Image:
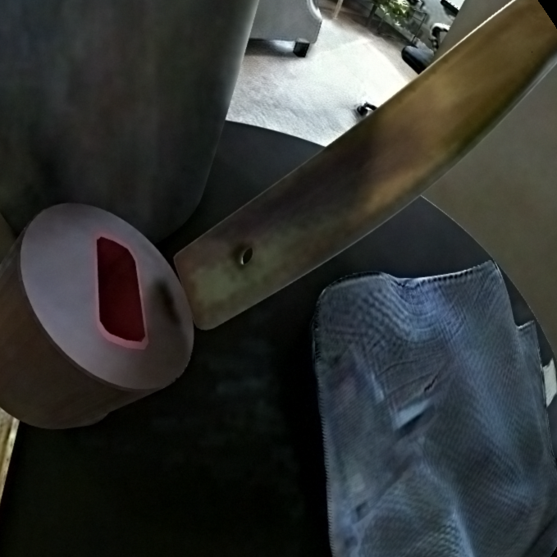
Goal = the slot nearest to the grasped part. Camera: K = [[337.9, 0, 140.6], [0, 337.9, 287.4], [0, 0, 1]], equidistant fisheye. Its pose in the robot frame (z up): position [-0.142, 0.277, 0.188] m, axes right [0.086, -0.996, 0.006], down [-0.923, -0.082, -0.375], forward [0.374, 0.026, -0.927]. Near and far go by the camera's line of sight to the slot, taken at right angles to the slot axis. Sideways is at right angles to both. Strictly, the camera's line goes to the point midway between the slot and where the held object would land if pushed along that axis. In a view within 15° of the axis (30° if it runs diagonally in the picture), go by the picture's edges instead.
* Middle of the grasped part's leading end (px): (188, 293)
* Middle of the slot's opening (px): (119, 285)
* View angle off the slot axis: 52°
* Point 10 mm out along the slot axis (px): (146, 263)
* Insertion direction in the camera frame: [-0.64, 0.50, 0.58]
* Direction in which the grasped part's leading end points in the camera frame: [-0.64, 0.50, 0.58]
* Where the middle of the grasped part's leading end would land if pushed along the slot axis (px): (175, 302)
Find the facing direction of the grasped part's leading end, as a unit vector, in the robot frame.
[-0.30, 0.61, -0.73]
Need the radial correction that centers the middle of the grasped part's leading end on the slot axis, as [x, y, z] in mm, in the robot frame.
[-1.6, 15.1, 13.3]
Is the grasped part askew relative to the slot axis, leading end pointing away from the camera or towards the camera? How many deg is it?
0°
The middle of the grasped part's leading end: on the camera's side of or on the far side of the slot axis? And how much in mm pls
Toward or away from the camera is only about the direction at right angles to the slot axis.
Far side, 15.9 mm
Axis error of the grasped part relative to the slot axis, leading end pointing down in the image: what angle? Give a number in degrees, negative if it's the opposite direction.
0
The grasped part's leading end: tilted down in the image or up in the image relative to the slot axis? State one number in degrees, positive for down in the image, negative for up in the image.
0
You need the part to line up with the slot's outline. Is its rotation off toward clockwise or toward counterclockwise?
It's off toward counterclockwise.
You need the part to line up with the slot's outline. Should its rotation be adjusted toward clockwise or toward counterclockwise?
It should be adjusted toward clockwise.
